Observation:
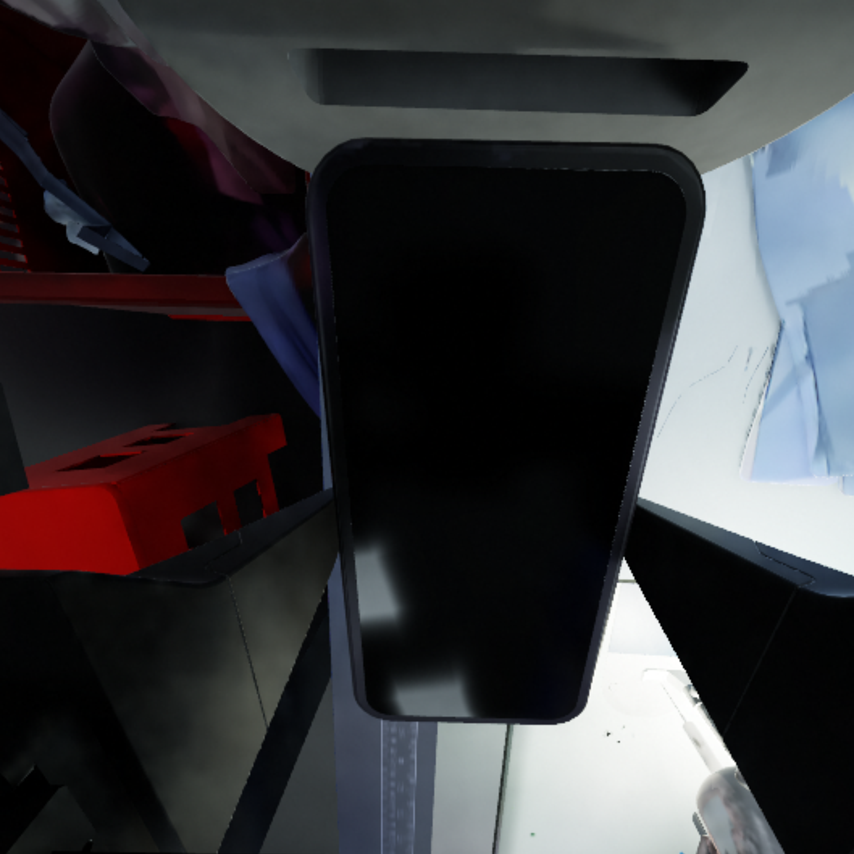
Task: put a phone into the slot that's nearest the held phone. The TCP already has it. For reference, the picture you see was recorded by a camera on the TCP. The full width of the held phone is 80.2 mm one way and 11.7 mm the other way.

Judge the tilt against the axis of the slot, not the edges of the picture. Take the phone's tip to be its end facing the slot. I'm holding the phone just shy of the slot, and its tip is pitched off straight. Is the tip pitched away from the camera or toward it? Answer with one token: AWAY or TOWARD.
TOWARD
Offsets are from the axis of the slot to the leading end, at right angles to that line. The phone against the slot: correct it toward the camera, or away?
away
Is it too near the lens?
Yes
